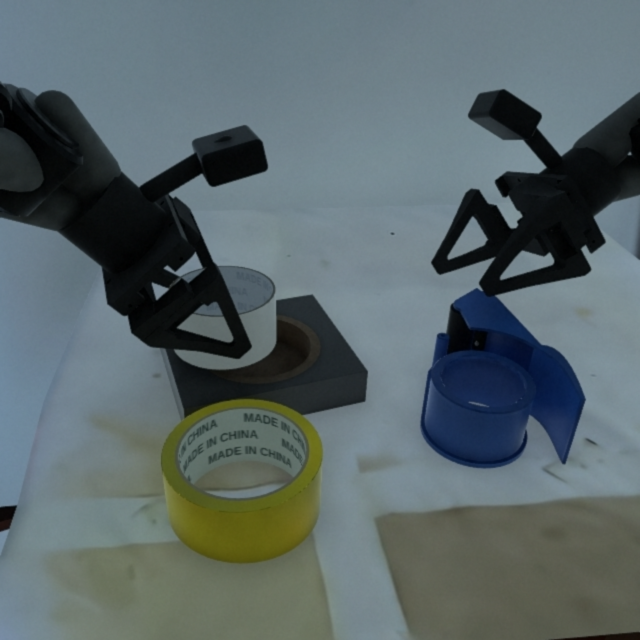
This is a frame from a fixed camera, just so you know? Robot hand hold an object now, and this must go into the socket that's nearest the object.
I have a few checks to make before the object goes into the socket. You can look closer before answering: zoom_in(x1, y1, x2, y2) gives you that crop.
zoom_in(80, 230, 340, 490)
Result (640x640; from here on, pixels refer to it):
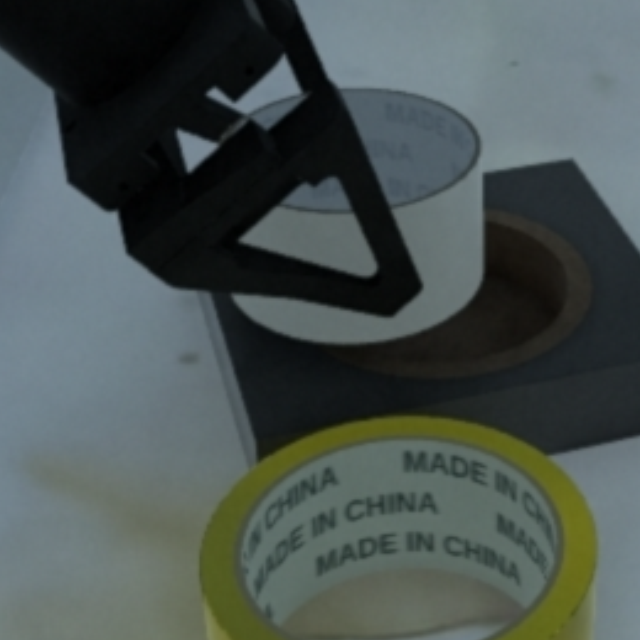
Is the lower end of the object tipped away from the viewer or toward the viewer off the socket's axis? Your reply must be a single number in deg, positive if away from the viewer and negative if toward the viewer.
-0.9
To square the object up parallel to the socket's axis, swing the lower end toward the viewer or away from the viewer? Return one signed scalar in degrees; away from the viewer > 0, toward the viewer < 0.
0.9
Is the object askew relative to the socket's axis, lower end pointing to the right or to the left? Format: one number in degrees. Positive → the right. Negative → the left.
-0.2
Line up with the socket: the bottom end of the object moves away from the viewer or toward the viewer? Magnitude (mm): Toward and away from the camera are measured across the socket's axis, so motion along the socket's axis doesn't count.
5.7 mm toward
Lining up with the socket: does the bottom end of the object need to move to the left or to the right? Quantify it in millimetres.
26.2 mm right
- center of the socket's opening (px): (440,284)
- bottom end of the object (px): (357,270)
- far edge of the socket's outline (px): (434,216)
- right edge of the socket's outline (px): (568,278)
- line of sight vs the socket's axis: 55.6 deg
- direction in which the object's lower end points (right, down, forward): [-0.03, 0.85, 0.52]
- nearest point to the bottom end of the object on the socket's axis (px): (440,276)
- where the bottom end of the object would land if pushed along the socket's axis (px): (357,278)
